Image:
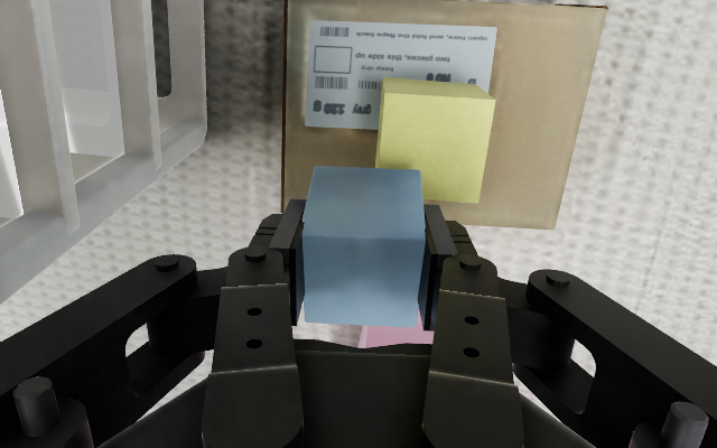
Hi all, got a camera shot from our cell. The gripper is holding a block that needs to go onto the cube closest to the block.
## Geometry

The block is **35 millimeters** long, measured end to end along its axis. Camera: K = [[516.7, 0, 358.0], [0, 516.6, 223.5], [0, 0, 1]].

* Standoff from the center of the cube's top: 5.5 mm

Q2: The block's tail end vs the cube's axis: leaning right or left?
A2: Left

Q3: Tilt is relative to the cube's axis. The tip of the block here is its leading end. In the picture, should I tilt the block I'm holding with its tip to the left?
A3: Yes
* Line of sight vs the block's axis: 36°
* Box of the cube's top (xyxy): [375, 91, 496, 204]

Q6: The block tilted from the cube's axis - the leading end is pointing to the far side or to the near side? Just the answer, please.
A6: Near side

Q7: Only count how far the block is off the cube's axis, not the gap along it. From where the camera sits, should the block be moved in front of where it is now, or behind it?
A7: in front

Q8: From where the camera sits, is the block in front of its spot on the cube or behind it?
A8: behind

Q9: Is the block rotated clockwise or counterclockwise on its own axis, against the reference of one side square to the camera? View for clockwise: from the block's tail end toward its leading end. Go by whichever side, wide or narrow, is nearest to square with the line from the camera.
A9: Counterclockwise
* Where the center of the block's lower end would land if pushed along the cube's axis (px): (366, 205)
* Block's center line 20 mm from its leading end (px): (363, 249)

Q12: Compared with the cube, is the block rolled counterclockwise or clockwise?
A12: Counterclockwise

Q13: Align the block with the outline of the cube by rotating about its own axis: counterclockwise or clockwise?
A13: Clockwise
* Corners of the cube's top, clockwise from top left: (383, 91), (496, 99), (479, 204), (375, 196)
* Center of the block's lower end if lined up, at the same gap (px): (434, 154)
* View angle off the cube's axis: 16°
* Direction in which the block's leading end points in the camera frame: [0.05, -0.60, 0.80]
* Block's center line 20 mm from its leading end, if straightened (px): (364, 236)

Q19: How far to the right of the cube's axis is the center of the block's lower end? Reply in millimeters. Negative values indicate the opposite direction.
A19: -23.7

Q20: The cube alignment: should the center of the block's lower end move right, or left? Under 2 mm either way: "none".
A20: Right
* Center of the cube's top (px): (433, 150)
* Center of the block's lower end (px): (366, 211)
